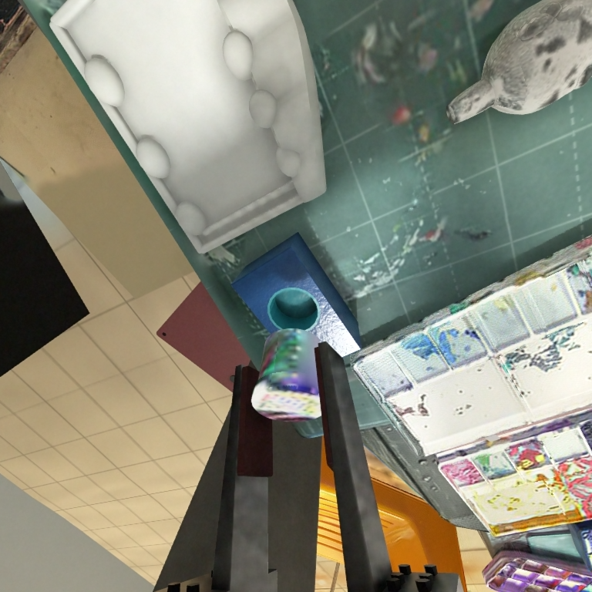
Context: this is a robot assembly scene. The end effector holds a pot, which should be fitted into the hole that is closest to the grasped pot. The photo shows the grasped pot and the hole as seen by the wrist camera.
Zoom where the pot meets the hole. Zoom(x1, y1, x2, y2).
zoom(170, 200, 410, 440)
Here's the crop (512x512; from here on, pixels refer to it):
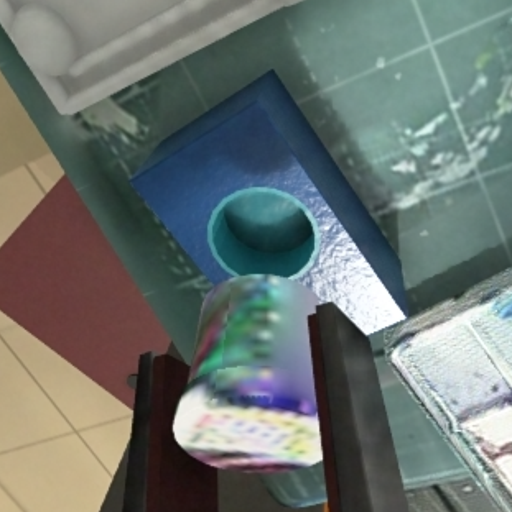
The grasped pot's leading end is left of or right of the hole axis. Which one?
Right
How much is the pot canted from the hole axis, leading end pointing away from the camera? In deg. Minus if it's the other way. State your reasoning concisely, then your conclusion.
Leading end at [261, 312]
30 mm back along its center line: [256, 436]
If it were straight, that would be at [240, 407]
The difference has a component of 30.4 px away from the camera
At about 3.71 px/mm, that's 30.4 / 3.71 = 8.2 mm
Its tail end leans asin(8.2 / 30) = 16° that way, so its leading end points towards the camera
Answer: -16
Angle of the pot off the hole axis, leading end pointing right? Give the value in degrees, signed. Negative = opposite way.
-9
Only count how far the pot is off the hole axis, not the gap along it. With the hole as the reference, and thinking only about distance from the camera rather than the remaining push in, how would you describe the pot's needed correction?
Further from the camera
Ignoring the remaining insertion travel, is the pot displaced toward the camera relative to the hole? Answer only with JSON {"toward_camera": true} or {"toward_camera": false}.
{"toward_camera": true}
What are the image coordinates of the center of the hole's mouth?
[263, 238]
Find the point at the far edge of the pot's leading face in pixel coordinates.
[250, 344]
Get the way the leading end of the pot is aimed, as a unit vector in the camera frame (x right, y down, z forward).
[0.03, -0.70, 0.72]
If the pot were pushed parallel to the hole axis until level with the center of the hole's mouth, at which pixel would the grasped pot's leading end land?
[282, 222]
